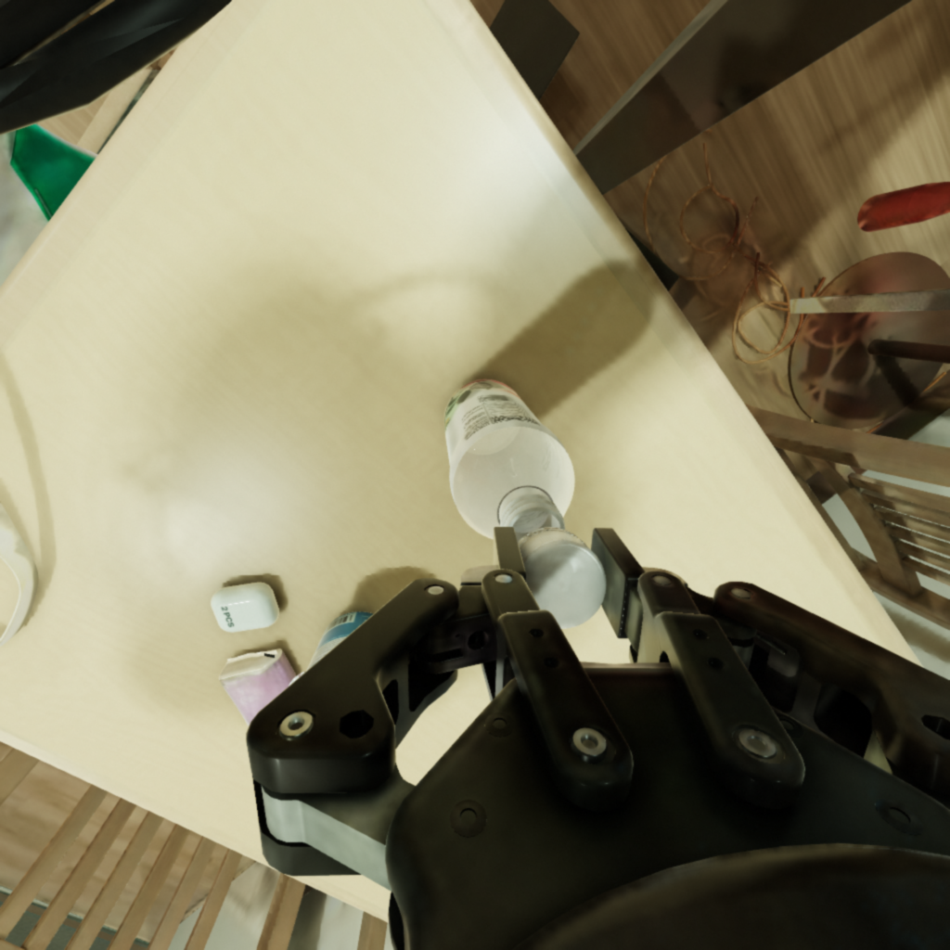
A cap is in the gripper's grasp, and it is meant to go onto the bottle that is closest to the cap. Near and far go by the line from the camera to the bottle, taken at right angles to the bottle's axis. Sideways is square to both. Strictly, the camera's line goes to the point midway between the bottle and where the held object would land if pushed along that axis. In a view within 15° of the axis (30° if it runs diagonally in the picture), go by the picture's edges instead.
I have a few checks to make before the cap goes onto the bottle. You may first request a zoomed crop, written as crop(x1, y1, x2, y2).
crop(450, 460, 650, 660)
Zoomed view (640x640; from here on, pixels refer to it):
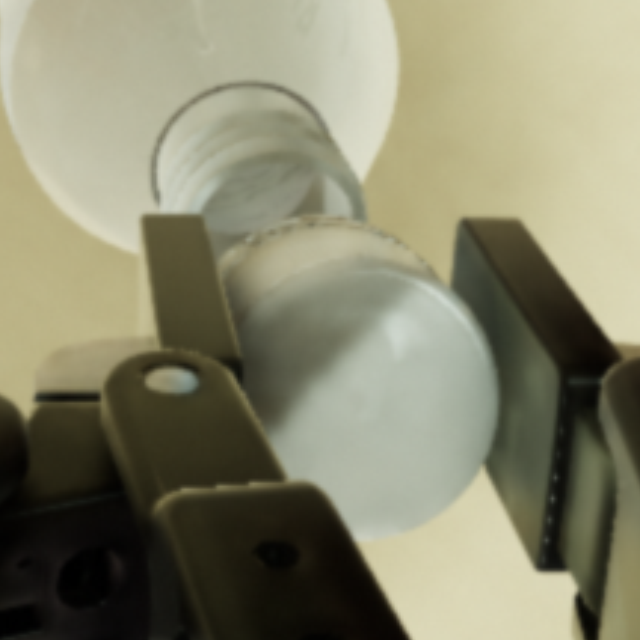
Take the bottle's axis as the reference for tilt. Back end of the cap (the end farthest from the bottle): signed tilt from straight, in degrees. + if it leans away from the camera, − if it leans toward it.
-21°
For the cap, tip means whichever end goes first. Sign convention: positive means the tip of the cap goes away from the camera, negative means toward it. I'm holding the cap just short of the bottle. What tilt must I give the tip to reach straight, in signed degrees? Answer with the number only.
-21
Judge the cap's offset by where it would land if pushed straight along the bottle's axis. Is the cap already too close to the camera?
No
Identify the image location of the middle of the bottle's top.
[274, 238]
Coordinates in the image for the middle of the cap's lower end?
[318, 351]
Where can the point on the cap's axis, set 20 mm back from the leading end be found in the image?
[353, 393]
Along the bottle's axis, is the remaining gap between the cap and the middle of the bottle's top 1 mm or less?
No
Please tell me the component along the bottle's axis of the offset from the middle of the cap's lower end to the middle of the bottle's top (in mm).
21 mm
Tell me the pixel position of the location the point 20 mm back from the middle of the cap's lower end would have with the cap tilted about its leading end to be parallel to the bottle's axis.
[364, 456]
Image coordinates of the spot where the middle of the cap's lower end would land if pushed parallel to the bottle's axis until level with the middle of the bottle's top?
[280, 264]
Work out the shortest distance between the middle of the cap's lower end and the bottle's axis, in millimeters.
4 mm
